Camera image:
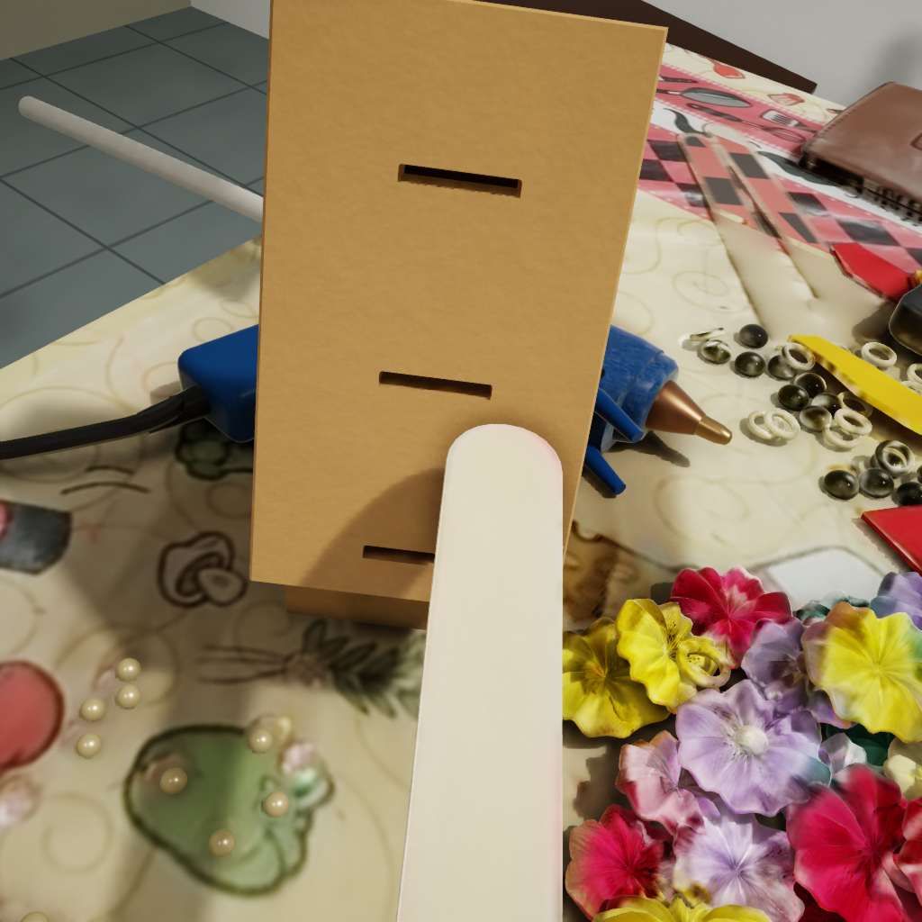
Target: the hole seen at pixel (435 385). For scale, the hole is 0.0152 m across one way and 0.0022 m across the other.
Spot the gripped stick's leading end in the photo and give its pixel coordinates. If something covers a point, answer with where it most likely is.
(506, 427)
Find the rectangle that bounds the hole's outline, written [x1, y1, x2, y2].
[378, 370, 492, 400]
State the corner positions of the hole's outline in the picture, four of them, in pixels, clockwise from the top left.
(379, 370), (492, 385), (490, 400), (378, 386)
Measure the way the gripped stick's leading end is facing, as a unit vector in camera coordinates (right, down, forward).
[0.08, -0.75, 0.65]
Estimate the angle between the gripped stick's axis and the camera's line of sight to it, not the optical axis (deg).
47
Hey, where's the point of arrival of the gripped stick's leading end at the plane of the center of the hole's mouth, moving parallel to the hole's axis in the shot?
(505, 411)
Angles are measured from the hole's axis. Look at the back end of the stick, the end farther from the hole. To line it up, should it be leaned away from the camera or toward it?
Toward it
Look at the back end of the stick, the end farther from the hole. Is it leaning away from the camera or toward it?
Away
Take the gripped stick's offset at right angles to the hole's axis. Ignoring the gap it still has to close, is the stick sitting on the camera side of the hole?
No
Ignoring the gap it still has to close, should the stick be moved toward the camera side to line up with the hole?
Yes
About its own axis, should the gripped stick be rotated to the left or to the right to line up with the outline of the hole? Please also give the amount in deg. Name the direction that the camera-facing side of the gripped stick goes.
0°
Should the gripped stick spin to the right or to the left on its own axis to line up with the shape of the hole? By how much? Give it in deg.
0°
